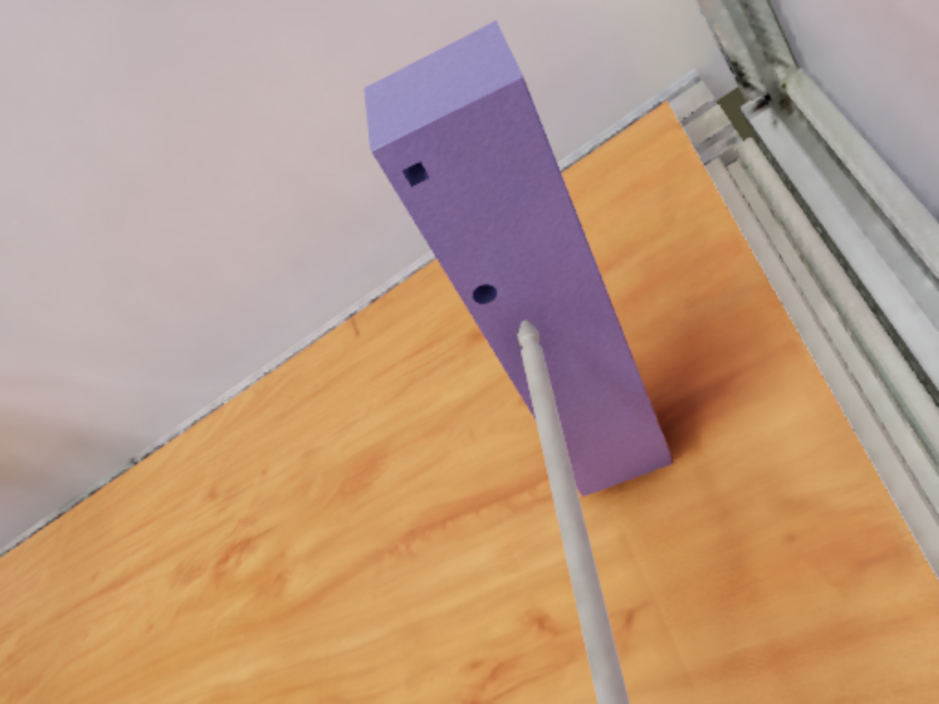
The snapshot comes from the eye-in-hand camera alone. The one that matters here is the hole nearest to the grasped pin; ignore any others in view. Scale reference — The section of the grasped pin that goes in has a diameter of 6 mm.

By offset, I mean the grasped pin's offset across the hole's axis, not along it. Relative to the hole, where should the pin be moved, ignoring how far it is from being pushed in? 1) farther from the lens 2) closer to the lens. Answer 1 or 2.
2

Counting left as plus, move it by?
9.3 mm

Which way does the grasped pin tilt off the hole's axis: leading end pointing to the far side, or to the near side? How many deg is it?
Near side, 1°

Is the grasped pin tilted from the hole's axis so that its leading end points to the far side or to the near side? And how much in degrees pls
Near side, 1°

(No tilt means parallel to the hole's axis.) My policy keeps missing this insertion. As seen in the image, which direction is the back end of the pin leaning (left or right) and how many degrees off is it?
Left, 3 degrees

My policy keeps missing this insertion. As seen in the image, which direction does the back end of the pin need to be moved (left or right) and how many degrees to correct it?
Right, 3 degrees
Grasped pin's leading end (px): [525, 322]
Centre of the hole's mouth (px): [484, 294]
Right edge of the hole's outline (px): [496, 290]
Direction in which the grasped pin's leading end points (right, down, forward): [-0.11, -0.72, 0.68]
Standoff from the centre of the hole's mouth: 10.0 mm
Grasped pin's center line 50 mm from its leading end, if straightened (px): [567, 458]
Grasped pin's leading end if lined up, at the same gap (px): [490, 316]
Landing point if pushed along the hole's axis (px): [518, 300]
